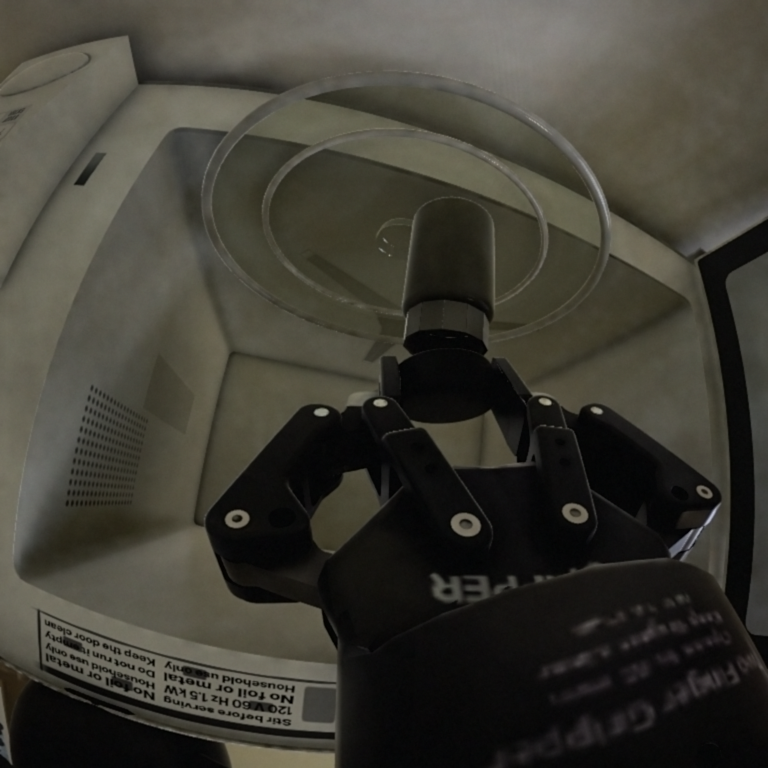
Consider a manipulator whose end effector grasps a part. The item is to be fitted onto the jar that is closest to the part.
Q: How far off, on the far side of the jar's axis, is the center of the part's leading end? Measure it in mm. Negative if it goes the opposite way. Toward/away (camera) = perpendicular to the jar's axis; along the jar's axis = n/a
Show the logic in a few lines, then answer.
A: Leading end at (443, 371), jar at (445, 348)
Gap along the axis ≈ 9.2 mm
Pushed straight on, it lands at (444, 351)
Its miss has a component of 3.6 px to the far side
Scale that way ≈ 0.92 px/mm
Offset = 3.6 / 0.92 = 3.9 mm
=> 3.9
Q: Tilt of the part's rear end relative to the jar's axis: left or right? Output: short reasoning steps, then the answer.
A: Leading end at (443, 371)
10 mm back along its center line: (444, 392)
If it were straight, that would be at (441, 393)
The difference has a component of 3.5 px right
At about 2.35 px/mm, that's 3.5 / 2.35 = 1.5 mm
Its rear end leans asin(1.5 / 10) = 9° that way, so its leading end points left
=> Right
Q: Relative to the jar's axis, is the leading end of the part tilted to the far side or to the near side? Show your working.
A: If it were straight, the part would be seen about 69° from end-on
It's seen about 63° from end-on
Its rear end leans 69 - 63 = 6° to the near side, so its leading end points to the far side
=> Far side
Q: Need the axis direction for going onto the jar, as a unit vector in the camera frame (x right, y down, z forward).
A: [0.13, -0.94, 0.31]
